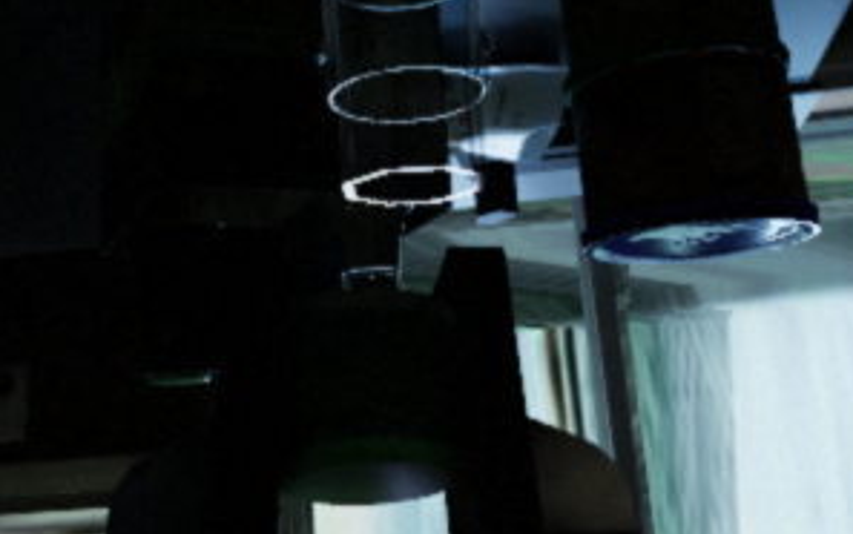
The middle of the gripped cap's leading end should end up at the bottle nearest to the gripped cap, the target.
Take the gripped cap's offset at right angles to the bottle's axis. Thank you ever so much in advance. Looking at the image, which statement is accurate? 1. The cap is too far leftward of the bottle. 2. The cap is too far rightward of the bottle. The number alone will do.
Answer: 1
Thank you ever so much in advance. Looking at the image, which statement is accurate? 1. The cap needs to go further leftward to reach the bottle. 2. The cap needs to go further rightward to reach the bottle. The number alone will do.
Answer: 2
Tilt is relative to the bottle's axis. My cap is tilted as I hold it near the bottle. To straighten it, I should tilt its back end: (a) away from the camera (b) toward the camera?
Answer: a
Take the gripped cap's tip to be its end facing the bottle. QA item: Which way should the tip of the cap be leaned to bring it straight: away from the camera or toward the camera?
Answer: The tip should be leaned 16° toward the camera.
